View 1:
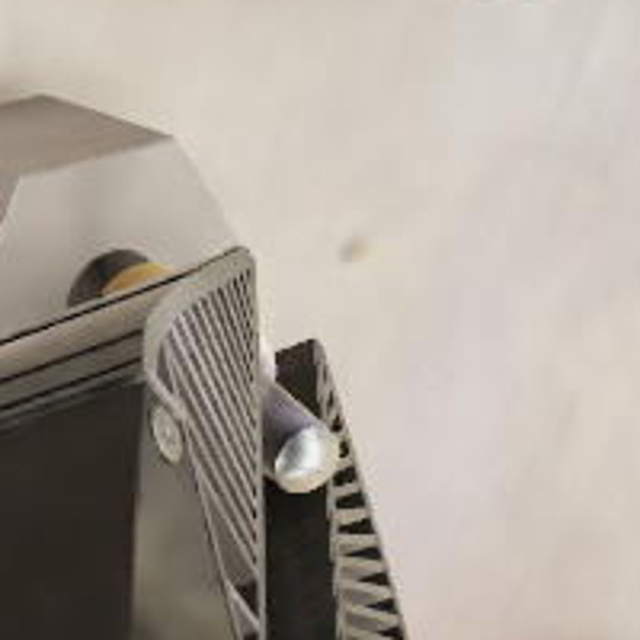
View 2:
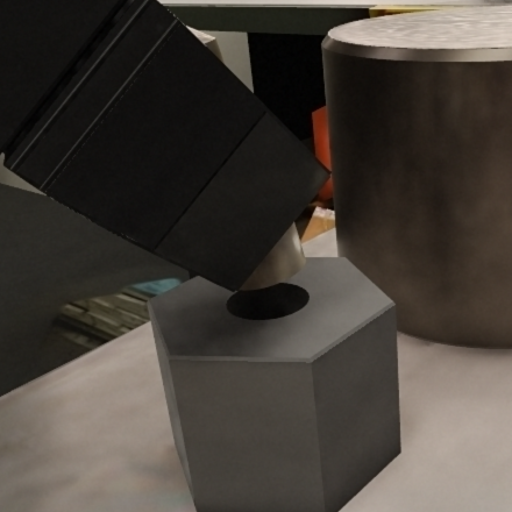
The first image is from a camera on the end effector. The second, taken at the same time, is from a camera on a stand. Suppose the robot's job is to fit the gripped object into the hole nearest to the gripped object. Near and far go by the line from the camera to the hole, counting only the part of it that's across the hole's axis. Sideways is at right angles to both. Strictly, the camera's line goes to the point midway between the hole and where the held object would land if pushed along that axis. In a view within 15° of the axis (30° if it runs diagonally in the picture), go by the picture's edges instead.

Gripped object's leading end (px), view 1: [143, 316]
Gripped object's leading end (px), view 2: [266, 270]
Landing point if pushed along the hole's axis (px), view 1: [117, 303]
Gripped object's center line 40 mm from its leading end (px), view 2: [195, 55]

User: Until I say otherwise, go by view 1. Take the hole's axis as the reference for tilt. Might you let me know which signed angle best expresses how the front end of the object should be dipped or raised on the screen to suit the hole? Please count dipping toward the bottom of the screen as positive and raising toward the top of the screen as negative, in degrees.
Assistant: +8°

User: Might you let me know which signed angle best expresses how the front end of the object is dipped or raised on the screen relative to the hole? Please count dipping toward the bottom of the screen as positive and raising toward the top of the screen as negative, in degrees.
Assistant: -8°
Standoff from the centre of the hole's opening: 6.2 mm
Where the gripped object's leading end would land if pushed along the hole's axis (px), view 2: [270, 299]

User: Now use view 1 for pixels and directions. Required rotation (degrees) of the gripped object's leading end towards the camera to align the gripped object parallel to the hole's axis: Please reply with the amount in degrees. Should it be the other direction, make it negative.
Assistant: 7

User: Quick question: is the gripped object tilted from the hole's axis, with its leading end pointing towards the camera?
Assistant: No
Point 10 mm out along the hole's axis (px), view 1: [158, 327]
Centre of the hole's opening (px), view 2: [268, 300]
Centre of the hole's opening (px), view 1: [114, 305]
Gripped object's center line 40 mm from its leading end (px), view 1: [299, 453]
